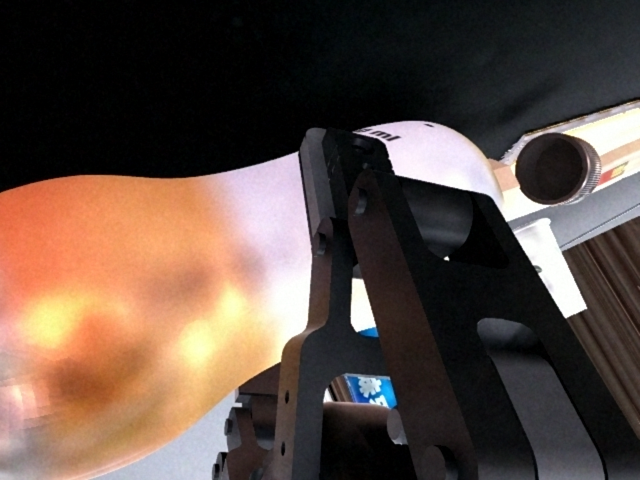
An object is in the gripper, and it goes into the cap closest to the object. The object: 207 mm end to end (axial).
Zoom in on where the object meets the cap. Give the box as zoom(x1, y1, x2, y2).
zoom(360, 50, 600, 290)
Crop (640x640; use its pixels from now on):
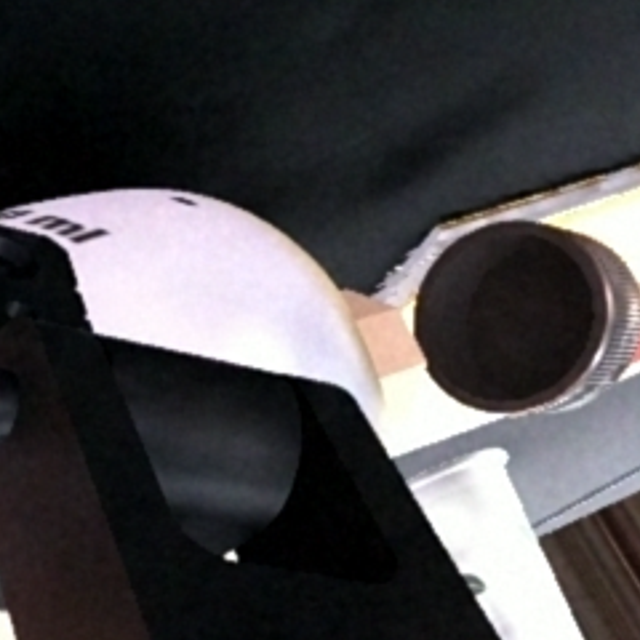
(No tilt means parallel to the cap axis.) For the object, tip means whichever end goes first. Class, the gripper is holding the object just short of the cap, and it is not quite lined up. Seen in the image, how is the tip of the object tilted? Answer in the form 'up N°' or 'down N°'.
up 11.9°
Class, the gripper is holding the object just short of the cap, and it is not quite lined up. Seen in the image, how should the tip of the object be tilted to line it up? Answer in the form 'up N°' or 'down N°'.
down 11.9°
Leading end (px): (355, 366)
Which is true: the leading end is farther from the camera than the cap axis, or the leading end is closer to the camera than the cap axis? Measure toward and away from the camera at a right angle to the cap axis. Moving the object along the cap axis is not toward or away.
Farther
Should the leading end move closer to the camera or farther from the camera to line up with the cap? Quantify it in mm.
19 mm closer
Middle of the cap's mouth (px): (505, 317)
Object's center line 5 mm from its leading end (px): (338, 371)
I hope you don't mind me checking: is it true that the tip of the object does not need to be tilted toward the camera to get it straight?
Yes
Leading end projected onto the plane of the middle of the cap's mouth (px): (386, 368)
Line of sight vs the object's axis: 33.1°
